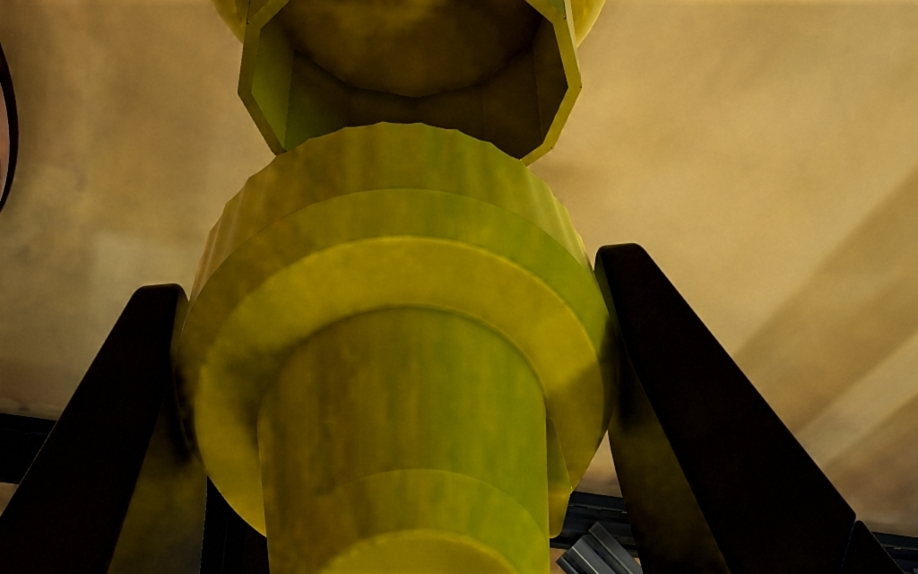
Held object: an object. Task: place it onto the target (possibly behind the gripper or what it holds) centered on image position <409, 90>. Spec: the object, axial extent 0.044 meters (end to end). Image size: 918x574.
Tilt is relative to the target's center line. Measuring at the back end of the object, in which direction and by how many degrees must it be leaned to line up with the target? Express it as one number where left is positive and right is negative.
+2°
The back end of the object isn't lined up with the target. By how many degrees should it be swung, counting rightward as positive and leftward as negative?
-2°
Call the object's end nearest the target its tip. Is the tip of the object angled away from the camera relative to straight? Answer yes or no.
yes
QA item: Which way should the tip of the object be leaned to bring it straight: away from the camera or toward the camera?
The tip should be leaned 24° toward the camera.
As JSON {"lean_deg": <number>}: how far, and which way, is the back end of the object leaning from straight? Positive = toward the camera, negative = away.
{"lean_deg": 24}
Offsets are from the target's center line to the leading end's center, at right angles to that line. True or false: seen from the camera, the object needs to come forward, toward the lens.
True
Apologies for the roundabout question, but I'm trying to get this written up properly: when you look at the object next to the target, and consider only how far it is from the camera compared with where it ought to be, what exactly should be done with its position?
Move it closer to the camera
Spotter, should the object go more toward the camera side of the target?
Yes
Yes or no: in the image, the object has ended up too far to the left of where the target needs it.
Yes
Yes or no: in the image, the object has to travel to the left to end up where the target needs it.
No
